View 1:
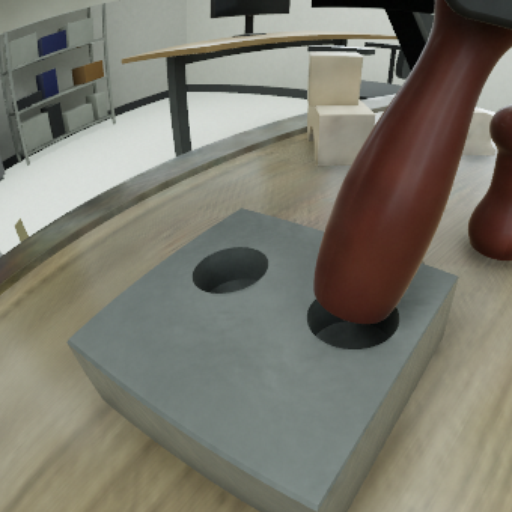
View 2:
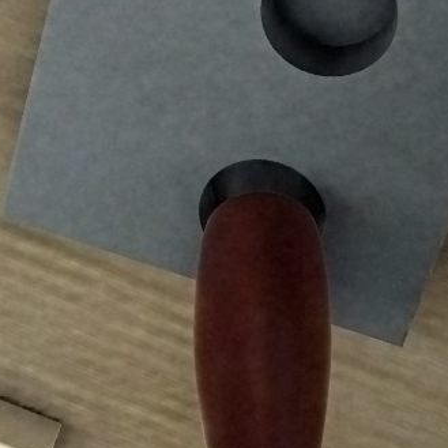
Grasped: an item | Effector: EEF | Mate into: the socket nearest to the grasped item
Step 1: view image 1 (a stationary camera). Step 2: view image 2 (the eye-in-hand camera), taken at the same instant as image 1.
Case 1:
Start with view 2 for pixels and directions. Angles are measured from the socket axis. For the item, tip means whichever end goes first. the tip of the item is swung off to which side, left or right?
left
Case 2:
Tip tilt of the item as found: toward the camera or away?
As found, the tip is tilted 13° toward the camera.
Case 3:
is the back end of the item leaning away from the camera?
yes
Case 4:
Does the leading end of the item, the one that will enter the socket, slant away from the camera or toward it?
toward
